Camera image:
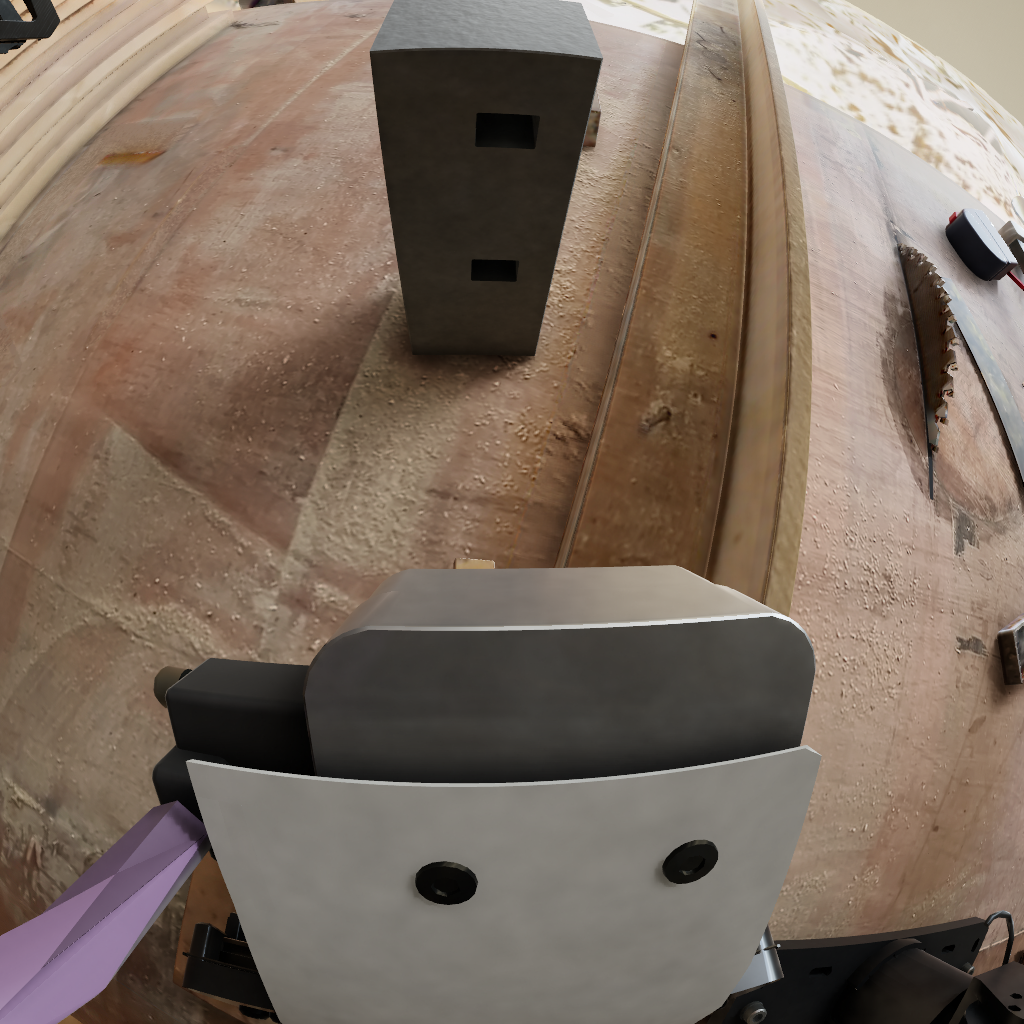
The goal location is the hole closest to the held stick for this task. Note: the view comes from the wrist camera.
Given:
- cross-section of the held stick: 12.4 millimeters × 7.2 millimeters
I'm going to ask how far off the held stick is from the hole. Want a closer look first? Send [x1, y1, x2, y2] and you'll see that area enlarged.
[230, 250, 720, 740]
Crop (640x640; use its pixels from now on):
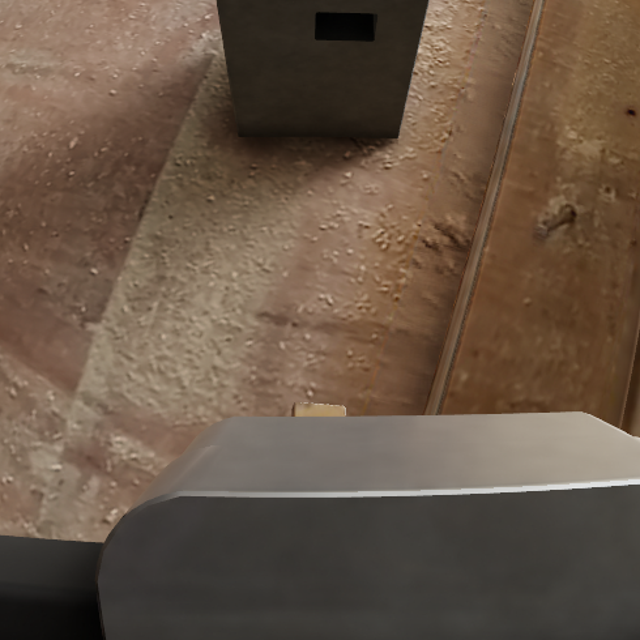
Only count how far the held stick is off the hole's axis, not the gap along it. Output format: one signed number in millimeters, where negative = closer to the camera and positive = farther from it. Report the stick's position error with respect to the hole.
11.0
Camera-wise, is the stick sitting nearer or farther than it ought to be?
farther
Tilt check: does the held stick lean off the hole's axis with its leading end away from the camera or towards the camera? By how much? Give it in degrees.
Away, 1 degree
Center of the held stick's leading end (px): (318,405)
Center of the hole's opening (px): (345,27)
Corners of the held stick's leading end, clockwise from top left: (293,401), (345,402), (341,408), (291,407)
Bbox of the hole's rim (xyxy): [314, 12, 378, 41]
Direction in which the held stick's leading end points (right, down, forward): [-0.02, -0.96, 0.28]
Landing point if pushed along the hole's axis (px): (320,50)
